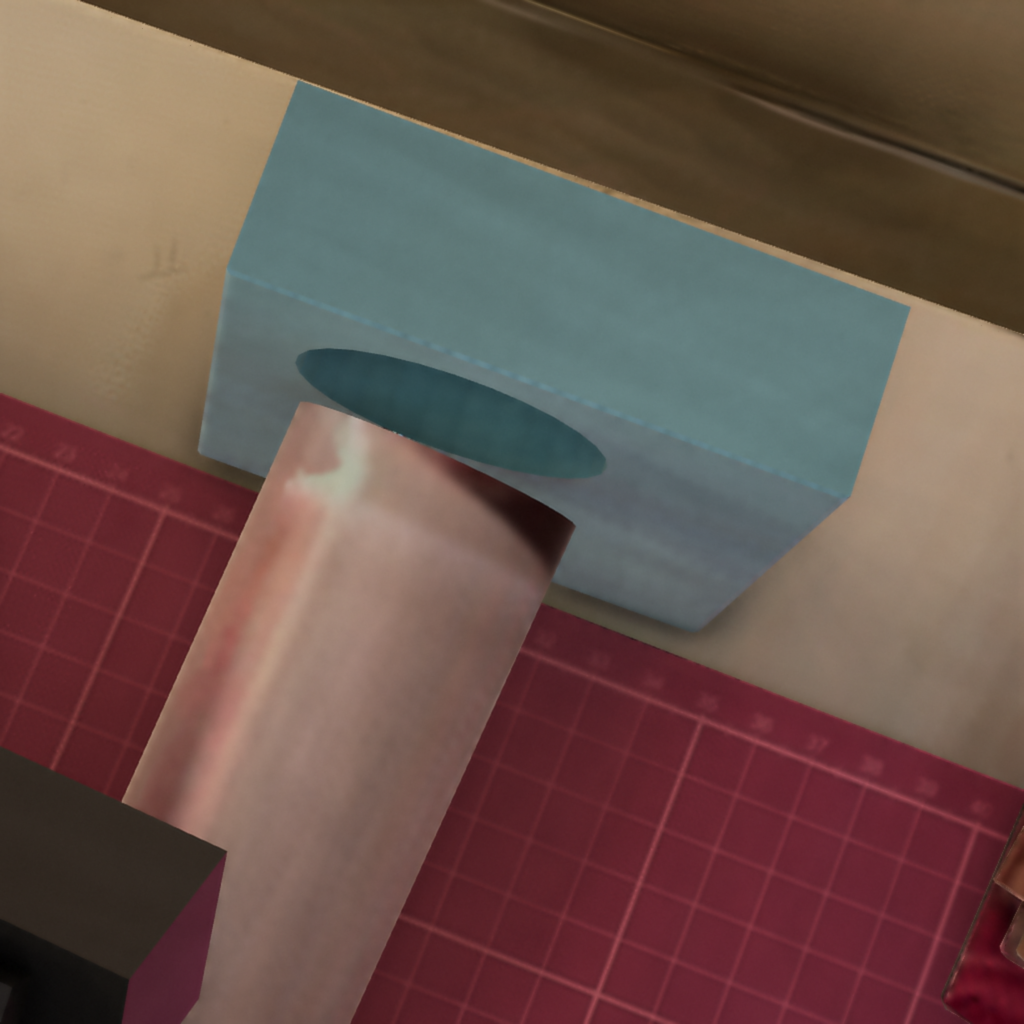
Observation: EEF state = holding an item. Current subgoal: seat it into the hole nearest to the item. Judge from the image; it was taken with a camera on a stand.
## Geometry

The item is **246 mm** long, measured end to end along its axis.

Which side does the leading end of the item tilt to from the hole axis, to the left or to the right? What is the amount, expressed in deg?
4° right

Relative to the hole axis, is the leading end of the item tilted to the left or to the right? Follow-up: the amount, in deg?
4° right
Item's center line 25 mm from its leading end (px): (367, 620)

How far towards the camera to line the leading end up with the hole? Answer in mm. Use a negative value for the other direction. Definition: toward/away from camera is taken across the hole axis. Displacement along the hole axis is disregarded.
-0.5
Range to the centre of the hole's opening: 45.2 cm
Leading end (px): (437, 464)
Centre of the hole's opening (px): (450, 415)

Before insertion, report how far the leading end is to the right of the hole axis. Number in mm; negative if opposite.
0.6

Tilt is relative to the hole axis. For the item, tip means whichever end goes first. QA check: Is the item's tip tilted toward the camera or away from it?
The tip is tilted 9° toward the camera.

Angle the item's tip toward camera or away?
away
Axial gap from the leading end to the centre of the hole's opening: 7.8 mm
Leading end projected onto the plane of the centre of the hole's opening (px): (455, 415)
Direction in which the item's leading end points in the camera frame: [0.40, -0.91, 0.09]
